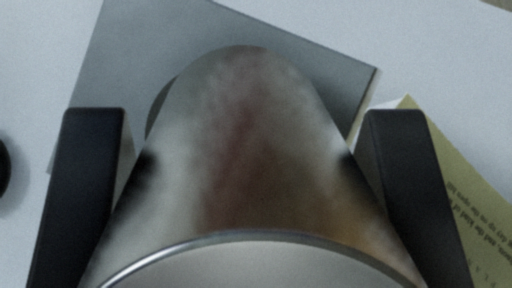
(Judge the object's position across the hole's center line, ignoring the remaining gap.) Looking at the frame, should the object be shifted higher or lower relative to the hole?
Lower
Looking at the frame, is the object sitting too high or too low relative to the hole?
Too high
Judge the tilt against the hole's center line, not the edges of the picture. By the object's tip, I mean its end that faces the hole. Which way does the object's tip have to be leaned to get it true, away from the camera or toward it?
Toward
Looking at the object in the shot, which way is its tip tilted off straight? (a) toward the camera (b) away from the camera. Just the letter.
b
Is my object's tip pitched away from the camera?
Yes.
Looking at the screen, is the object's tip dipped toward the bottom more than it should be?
No
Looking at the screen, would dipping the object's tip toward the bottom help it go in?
Yes
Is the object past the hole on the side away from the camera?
No
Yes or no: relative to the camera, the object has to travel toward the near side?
No
